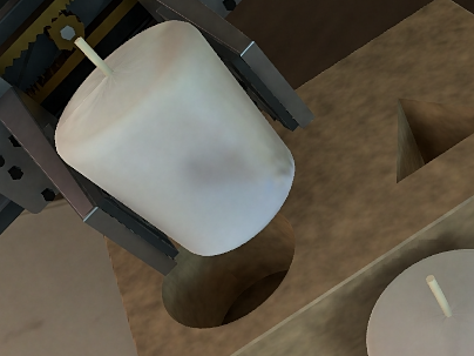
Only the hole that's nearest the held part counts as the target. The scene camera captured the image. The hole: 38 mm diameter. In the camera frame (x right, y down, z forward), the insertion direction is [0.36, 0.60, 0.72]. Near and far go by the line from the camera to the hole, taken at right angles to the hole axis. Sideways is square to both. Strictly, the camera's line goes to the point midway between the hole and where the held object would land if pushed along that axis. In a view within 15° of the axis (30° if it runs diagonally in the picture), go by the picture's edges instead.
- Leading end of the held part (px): x=240, y=201
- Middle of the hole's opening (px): x=227, y=263
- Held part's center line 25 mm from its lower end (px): x=168, y=130
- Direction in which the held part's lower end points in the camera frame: [0.52, 0.56, 0.64]
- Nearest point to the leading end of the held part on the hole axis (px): x=196, y=227
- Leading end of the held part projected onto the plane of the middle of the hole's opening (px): x=268, y=238
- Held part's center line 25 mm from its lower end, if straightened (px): x=185, y=124
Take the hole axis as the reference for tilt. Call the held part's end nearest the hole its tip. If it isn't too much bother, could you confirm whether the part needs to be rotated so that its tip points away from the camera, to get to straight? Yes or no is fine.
Yes
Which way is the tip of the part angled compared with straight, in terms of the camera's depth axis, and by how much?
Toward the camera, 6.8°
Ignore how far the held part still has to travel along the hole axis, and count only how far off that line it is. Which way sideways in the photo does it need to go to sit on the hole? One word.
left
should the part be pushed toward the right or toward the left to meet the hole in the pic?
toward the left
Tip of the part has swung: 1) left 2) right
2
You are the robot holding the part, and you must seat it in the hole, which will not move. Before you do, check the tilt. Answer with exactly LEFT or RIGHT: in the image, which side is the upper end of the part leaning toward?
LEFT
